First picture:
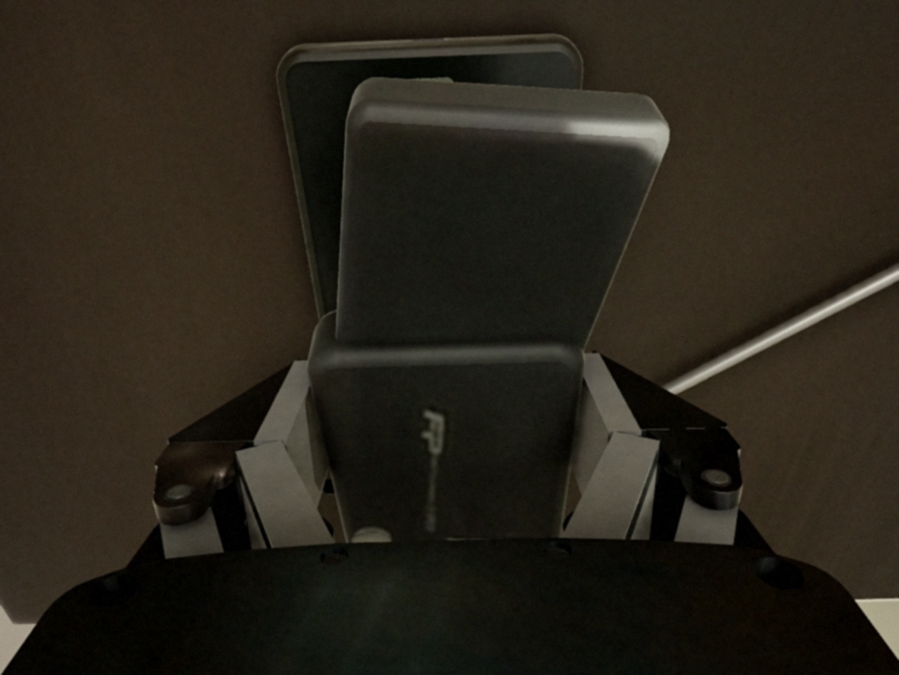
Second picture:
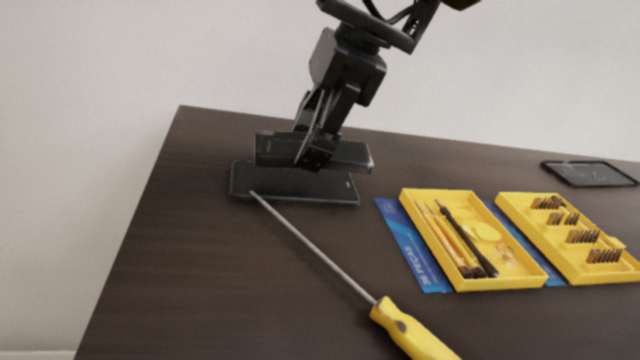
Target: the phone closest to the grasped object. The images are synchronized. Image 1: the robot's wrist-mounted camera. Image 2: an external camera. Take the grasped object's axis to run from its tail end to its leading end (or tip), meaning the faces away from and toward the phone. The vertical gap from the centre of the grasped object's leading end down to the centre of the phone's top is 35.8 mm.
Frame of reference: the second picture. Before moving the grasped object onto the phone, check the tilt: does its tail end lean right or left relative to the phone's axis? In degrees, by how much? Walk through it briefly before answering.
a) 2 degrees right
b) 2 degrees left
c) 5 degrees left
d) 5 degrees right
Leading end at (311, 157)
10 mm back along its center line: (312, 149)
If it were straight, that would be at (313, 149)
The difference has a component of 0.7 px left
At about 0.89 px/mm, that's 0.7 / 0.89 = 0.8 mm
Its tail end leans asin(0.8 / 10) = 5° that way, so its leading end points right
Final answer: c
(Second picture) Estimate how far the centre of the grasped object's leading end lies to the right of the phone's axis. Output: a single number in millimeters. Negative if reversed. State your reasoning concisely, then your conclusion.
Leading end at (311, 157), phone at (295, 180)
Gap along the axis ≈ 35.8 mm
Pushed straight on, it lands at (306, 182)
Its miss has a component of 10.9 px right
Scale that way ≈ 0.84 px/mm
Offset = 10.9 / 0.84 = 13.0 mm
Final answer: 13.0
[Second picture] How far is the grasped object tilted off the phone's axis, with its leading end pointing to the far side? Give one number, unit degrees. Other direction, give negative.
0
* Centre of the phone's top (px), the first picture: (441, 319)
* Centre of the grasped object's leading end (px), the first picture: (455, 360)
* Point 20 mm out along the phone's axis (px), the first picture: (442, 361)
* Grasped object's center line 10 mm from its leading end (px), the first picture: (455, 390)
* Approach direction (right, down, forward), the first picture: [-0.02, -0.58, 0.81]
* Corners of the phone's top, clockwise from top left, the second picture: (232, 159), (348, 169), (361, 202), (230, 194)
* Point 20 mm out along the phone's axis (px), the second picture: (298, 166)
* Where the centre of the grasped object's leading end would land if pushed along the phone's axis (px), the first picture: (451, 281)
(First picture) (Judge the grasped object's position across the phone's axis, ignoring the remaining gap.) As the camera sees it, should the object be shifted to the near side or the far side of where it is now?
the far side
